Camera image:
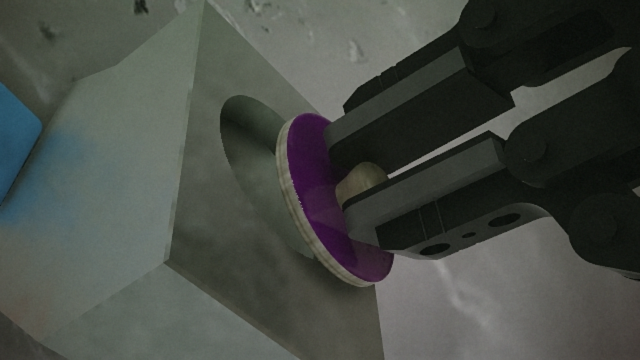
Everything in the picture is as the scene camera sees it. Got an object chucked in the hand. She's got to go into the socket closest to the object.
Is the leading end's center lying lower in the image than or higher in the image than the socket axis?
lower
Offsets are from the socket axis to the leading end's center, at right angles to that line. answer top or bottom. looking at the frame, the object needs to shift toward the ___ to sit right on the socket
top
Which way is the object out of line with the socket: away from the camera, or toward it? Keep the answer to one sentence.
It is out of line away from the camera.
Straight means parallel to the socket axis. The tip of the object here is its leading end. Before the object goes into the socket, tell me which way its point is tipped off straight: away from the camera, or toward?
Away
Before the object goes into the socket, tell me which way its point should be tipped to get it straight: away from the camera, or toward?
Toward
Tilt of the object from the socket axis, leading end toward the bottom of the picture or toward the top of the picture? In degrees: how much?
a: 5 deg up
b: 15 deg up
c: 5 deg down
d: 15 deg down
a
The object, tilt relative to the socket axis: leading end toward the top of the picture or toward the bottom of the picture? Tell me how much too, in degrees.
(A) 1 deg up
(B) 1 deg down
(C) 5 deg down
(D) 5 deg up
D
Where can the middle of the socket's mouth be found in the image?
[285, 175]
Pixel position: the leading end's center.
[332, 200]
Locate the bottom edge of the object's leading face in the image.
[375, 281]
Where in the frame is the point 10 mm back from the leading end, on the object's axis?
[368, 183]
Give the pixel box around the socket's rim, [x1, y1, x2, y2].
[219, 95, 342, 260]
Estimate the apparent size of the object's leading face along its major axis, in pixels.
183
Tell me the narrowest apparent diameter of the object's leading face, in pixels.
81
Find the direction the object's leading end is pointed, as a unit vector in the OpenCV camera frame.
[-0.80, 0.40, 0.45]
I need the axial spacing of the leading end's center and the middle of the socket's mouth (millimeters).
5.1
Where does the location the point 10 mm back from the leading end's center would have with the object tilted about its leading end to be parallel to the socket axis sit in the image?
[367, 179]
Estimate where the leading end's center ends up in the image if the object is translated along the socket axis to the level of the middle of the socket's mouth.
[315, 211]
